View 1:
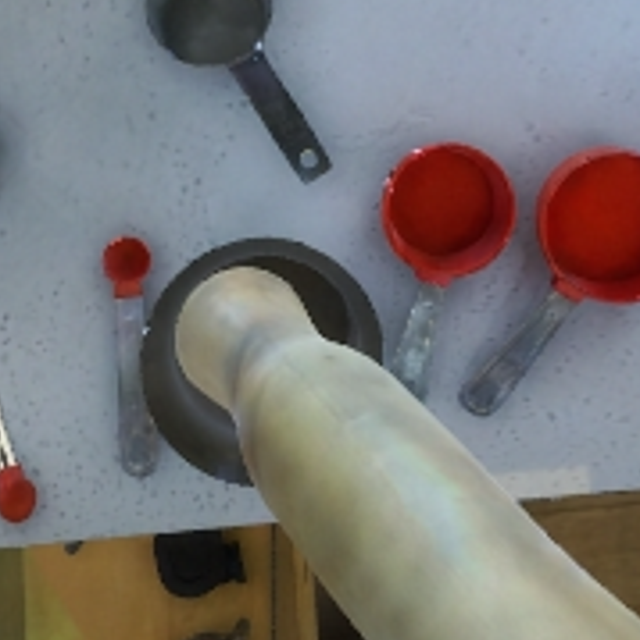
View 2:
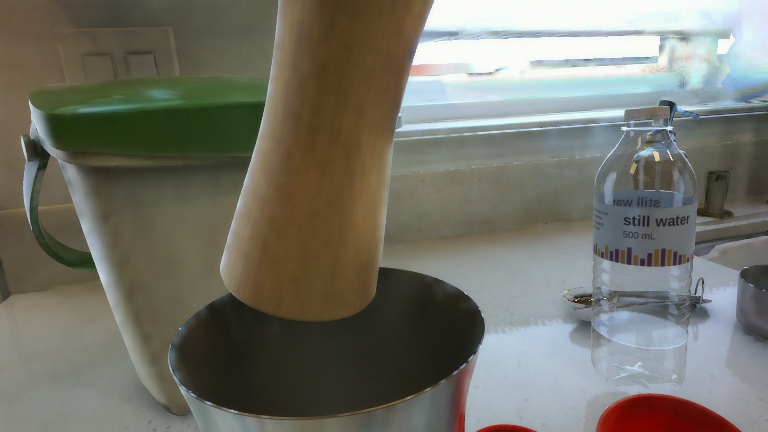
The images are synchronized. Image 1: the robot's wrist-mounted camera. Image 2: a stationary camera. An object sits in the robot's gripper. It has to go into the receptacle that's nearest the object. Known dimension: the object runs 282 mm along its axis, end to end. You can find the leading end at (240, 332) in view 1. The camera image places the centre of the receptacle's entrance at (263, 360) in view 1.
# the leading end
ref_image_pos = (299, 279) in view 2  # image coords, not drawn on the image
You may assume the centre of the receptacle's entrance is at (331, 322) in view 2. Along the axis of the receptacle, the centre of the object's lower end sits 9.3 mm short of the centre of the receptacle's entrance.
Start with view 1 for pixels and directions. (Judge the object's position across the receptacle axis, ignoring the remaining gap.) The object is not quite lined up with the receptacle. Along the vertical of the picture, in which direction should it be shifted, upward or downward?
Downward
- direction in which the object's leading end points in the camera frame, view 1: [-0.29, -0.02, 0.96]
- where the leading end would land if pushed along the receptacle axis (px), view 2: (302, 310)
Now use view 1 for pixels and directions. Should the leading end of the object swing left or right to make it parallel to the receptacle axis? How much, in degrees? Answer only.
14.2° right
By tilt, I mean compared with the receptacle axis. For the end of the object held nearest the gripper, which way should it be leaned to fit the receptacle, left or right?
left
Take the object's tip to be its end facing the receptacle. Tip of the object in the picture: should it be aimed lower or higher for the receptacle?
lower
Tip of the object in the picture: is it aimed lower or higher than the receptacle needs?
higher
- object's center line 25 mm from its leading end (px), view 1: (258, 353)
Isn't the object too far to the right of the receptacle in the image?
No
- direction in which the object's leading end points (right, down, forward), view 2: [-0.23, 0.91, 0.35]
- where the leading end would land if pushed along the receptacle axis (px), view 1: (242, 330)
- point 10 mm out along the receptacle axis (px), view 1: (262, 363)
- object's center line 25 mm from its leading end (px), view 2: (315, 196)
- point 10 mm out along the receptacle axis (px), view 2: (328, 287)
